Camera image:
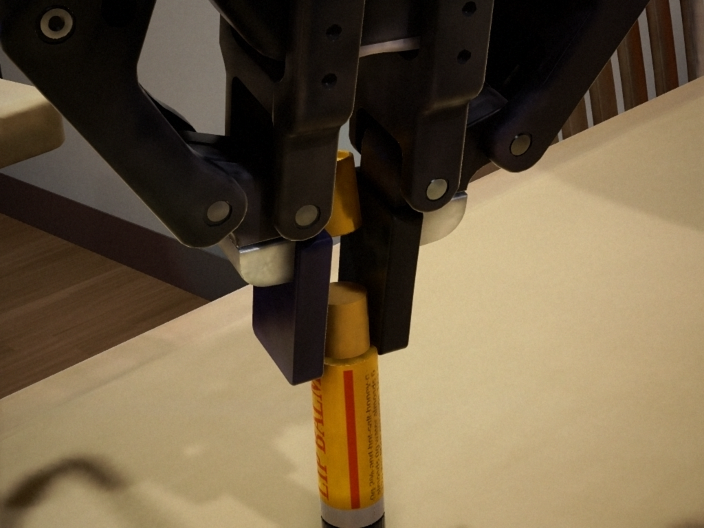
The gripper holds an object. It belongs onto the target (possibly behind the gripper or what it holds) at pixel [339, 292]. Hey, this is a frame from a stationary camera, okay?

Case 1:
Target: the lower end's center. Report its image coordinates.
[326, 229]
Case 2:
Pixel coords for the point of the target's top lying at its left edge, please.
[312, 294]
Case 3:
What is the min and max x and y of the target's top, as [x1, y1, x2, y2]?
[312, 281, 366, 304]
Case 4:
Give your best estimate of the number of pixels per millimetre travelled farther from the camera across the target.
2.0
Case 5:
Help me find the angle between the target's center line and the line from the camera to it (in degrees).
65
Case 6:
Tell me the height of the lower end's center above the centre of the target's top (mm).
14
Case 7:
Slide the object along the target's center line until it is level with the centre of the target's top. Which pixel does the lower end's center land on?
[329, 288]
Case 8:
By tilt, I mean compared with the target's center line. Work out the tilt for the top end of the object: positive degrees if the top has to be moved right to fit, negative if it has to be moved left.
+4°
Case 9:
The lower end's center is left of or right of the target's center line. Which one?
Left
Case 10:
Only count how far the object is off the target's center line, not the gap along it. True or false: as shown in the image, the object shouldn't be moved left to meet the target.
True
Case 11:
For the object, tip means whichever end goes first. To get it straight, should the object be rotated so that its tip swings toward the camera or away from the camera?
Away from the camera
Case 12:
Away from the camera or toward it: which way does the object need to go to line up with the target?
toward
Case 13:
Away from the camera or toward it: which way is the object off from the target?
away
